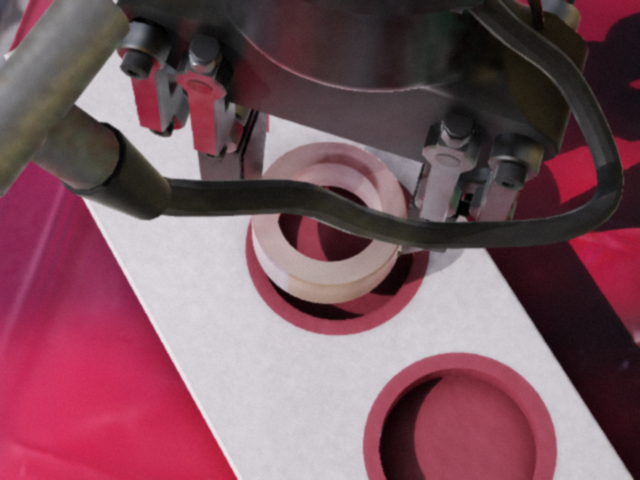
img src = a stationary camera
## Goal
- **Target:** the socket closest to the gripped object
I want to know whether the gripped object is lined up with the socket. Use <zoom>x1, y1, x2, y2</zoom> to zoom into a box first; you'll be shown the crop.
<zoom>200, 110, 480, 390</zoom>
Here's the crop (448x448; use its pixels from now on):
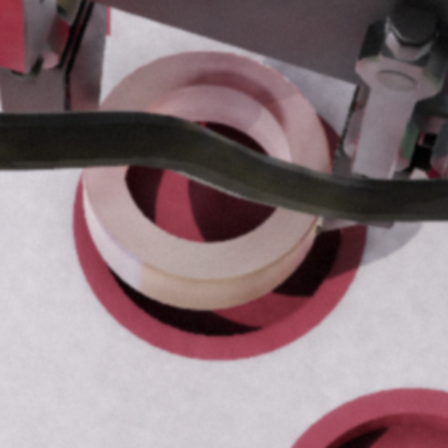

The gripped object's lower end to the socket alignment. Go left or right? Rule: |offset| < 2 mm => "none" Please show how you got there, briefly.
Leading end at (203, 196), socket at (219, 217)
Gap along the axis ≈ 5.8 mm
Pushed straight in, it lands at (204, 206)
Its miss has a component of 14.9 px left
Scale that way ≈ 5.62 px/mm
Offset = 14.9 / 5.62 = 2.7 mm
=> right

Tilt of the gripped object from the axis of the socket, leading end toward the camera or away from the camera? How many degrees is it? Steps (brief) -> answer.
Leading end at (203, 196)
10 mm back along its center line: (205, 176)
If it were straight, that would be at (201, 178)
The difference has a component of 1.4 px away from the camera
At about 5.53 px/mm, that's 1.4 / 5.53 = 0.3 mm
Its upper end leans asin(0.3 / 10) = 2° that way, so its leading end points toward the camera
=> toward, 2°

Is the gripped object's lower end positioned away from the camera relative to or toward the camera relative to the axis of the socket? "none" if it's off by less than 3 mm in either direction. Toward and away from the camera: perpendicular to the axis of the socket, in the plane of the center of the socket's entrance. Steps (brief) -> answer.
Leading end at (203, 196), socket at (219, 217)
Gap along the axis ≈ 5.8 mm
Pushed straight in, it lands at (204, 206)
Its miss has a component of 12.4 px away from the camera
Scale that way ≈ 5.35 px/mm
Offset = 12.4 / 5.35 = 2.3 mm
=> none

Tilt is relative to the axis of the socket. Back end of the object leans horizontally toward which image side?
Right

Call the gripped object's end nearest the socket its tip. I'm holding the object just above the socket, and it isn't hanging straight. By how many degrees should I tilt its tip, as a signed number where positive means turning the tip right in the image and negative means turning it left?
4°

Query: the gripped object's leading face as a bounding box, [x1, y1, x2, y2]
[83, 85, 321, 310]

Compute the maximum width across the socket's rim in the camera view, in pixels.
245 px

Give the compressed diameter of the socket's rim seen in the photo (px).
232 px

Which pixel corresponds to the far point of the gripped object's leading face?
(193, 85)

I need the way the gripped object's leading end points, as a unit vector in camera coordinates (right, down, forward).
[-0.04, 0.33, 0.94]
